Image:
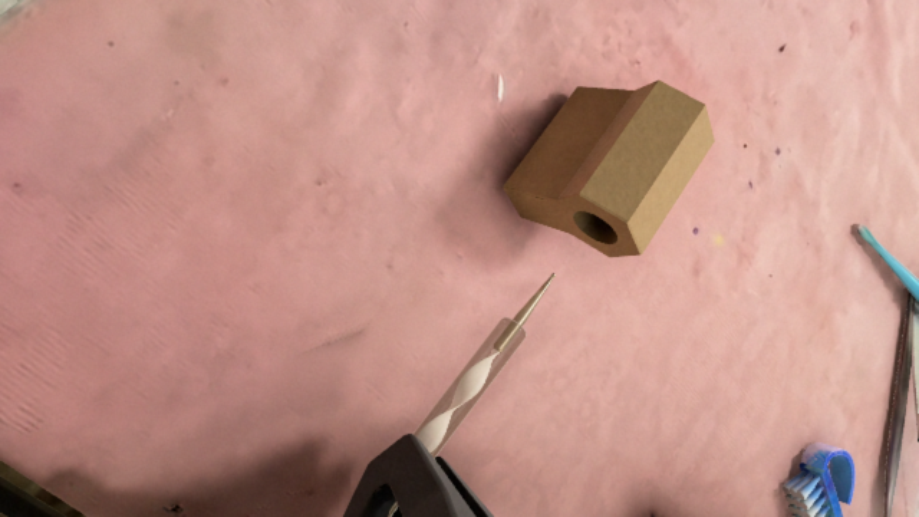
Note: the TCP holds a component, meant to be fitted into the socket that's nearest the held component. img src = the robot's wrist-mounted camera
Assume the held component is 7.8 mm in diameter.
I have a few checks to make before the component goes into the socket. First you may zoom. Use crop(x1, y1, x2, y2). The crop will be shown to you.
crop(460, 160, 670, 370)
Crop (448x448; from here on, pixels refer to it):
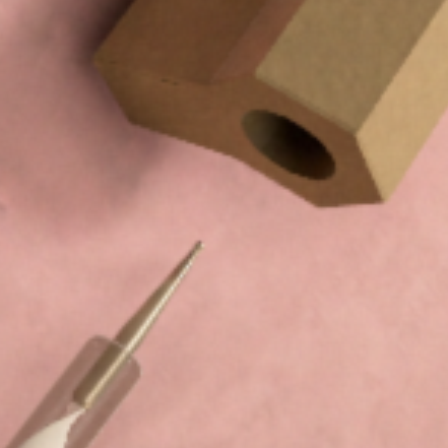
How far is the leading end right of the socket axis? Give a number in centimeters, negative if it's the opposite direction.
-0.19
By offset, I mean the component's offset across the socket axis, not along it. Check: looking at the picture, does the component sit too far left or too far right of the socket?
Too far left
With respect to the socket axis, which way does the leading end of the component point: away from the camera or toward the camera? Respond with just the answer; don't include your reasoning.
toward
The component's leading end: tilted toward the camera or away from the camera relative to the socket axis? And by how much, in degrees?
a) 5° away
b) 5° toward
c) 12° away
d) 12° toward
b
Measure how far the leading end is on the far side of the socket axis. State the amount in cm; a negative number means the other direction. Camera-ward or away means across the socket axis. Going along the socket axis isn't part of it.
0.38
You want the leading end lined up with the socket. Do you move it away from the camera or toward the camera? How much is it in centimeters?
toward, 0.38 cm
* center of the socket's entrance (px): (287, 145)
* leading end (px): (202, 242)
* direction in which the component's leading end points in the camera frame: [0.61, -0.77, 0.19]
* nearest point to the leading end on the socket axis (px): (221, 242)
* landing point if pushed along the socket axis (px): (267, 147)
